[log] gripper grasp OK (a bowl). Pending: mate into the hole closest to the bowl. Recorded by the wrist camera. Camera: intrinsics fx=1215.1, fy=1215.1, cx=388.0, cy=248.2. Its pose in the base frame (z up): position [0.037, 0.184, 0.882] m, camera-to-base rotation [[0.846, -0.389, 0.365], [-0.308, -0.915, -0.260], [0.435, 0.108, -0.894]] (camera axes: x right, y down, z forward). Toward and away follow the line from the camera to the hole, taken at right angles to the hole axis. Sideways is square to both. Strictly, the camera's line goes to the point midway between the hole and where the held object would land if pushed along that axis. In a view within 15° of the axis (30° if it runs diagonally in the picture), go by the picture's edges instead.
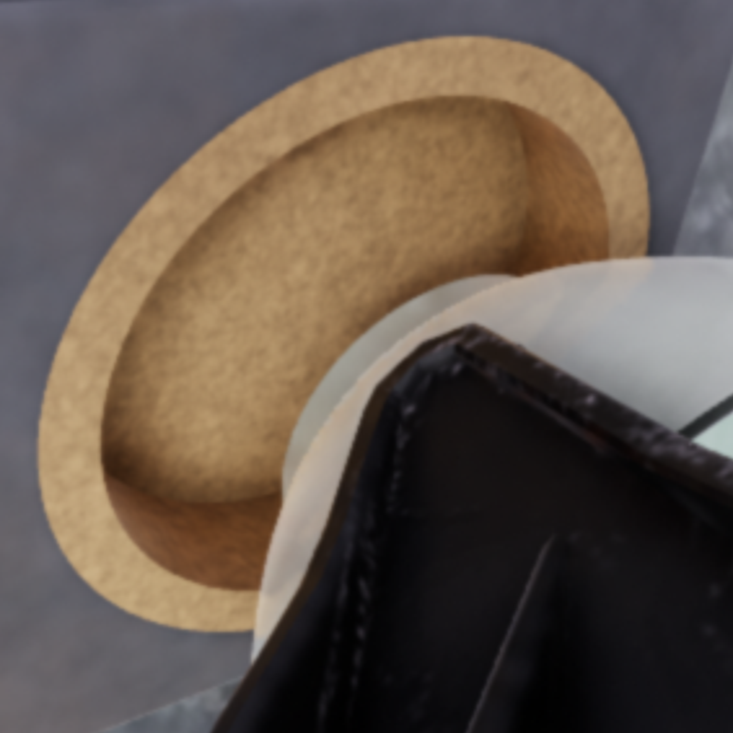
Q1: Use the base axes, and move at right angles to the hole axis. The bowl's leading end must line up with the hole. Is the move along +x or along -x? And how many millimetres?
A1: -x, 7.0 mm

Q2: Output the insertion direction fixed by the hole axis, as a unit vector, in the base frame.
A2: [0.00, 0.44, -0.90]

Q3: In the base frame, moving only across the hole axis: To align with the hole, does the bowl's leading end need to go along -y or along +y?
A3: +y

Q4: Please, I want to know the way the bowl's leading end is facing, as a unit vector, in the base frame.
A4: [-0.01, 0.44, -0.90]

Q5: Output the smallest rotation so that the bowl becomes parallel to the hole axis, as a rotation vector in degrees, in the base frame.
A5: [0, 0, 0]

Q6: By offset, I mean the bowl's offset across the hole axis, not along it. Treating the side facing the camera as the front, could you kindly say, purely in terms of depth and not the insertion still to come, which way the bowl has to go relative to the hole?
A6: Toward the front

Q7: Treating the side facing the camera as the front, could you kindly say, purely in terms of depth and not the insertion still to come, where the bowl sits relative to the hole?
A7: Behind it
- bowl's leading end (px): (434, 423)
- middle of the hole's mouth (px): (381, 364)
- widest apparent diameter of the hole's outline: 596 px
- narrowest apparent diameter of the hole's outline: 384 px
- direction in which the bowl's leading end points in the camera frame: [-0.53, -0.50, 0.69]
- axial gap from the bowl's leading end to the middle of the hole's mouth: 2.1 mm
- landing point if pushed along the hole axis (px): (427, 415)
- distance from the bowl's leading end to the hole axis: 16.8 mm
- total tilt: 0°
